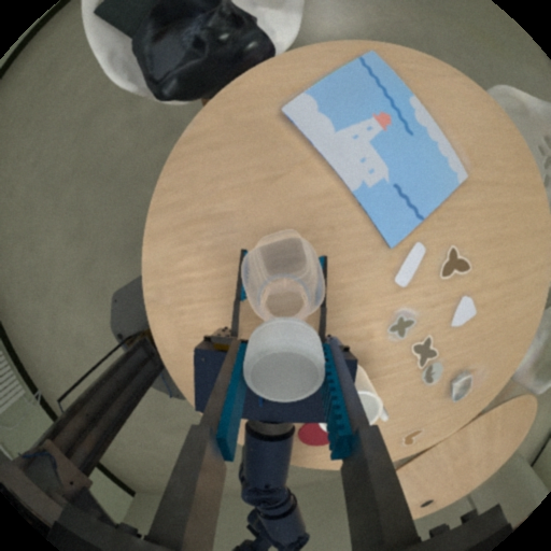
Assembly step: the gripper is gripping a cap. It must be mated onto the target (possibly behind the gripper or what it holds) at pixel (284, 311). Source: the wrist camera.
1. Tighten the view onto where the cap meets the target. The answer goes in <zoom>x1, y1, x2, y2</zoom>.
<zoom>220, 230, 380, 390</zoom>
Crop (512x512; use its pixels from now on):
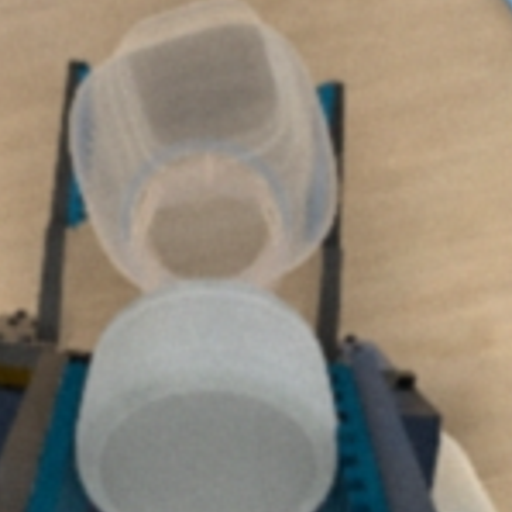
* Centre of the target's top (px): (208, 259)
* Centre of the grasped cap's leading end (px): (207, 370)
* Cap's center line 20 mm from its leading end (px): (207, 465)
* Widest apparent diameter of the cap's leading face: 220 px
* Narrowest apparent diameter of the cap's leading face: 178 px
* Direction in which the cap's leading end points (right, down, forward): [0.03, -0.33, 0.94]
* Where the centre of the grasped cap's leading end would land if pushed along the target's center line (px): (207, 300)
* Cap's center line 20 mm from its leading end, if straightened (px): (208, 452)
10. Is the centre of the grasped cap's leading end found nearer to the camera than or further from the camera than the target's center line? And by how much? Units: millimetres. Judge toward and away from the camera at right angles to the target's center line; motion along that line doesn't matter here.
Further, 7.4 mm
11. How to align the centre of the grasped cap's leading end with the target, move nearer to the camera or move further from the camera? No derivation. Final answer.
Nearer
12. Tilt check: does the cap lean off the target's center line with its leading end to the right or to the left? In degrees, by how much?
0°
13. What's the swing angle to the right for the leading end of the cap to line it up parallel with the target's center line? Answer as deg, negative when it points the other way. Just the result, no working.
0
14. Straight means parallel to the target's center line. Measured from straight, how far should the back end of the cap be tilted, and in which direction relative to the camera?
6°, toward the camera
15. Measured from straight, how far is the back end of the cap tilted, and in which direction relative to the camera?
6°, away from the camera
